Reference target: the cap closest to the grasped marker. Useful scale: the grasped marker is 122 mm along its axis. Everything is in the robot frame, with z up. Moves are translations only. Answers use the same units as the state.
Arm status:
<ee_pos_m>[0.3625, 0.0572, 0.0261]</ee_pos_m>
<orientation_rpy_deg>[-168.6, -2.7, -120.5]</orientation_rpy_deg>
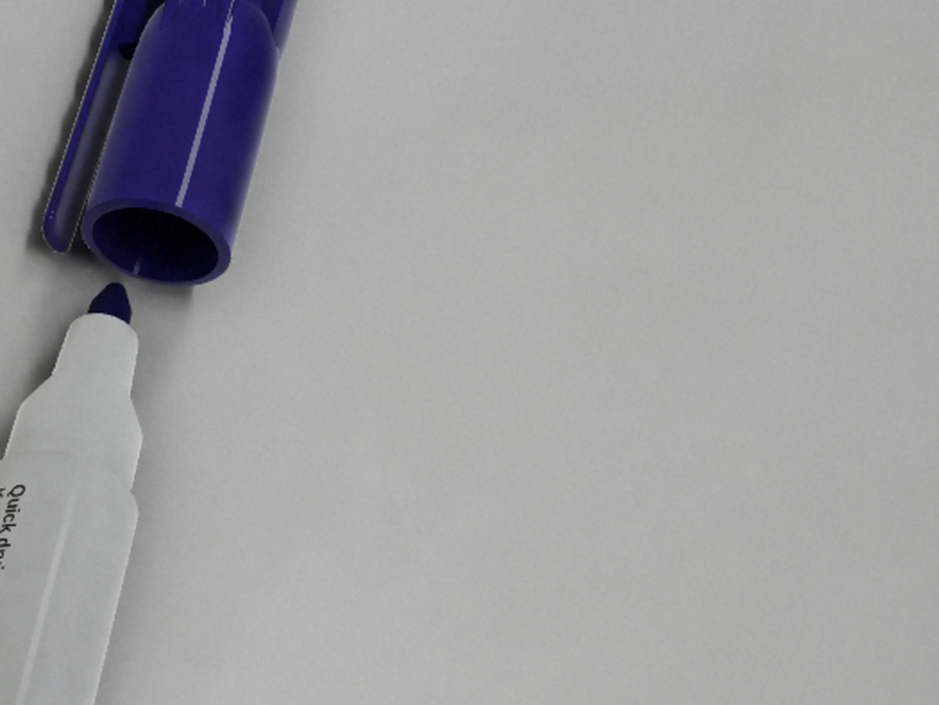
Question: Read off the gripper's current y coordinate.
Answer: 0.0572
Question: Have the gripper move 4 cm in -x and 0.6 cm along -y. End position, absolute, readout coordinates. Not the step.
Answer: [0.3225, 0.0512, 0.0261]
